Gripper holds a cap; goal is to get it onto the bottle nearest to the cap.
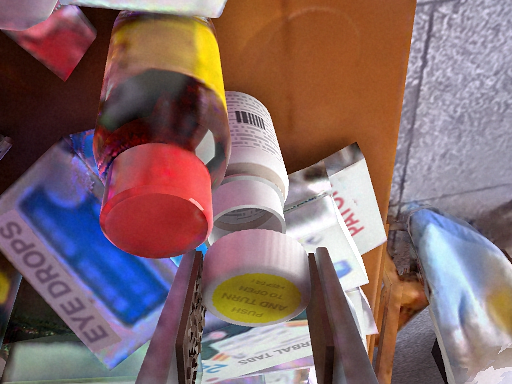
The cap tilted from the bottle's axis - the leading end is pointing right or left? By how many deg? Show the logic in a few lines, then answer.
Leading end at x=256, y=263
10 mm back along its center line: x=256, y=287
If it were straight, that would be at x=260, y=286
The difference has a component of 3.7 px left
At about 2.92 px/mm, that's 3.7 / 2.92 = 1.3 mm
Its rear end leans asin(1.3 / 10) = 7° that way, so its leading end points right
Answer: 7° right
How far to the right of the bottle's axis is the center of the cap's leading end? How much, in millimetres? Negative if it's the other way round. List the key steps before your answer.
Leading end at x=256, y=263, bottle at x=245, y=234
Gap along the axis ≈ 12.3 mm
Pushed straight on, it lands at x=251, y=237
Its miss has a component of 5.4 px right
Scale that way ≈ 2.67 px/mm
Offset = 5.4 / 2.67 = 2.0 mm
Answer: 2.0
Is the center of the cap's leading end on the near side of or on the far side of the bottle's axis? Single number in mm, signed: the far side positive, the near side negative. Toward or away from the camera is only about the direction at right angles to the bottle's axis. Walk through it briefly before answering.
Leading end at x=256, y=263, bottle at x=245, y=234
Gap along the axis ≈ 12.3 mm
Pushed straight on, it lands at x=251, y=237
Its miss has a component of 4.6 px to the far side
Scale that way ≈ 1.74 px/mm
Offset = 4.6 / 1.74 = 2.6 mm
Answer: 2.6
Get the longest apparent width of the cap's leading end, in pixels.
105
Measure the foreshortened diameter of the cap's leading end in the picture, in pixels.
65
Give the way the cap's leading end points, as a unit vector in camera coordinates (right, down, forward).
[-0.01, -0.69, 0.72]
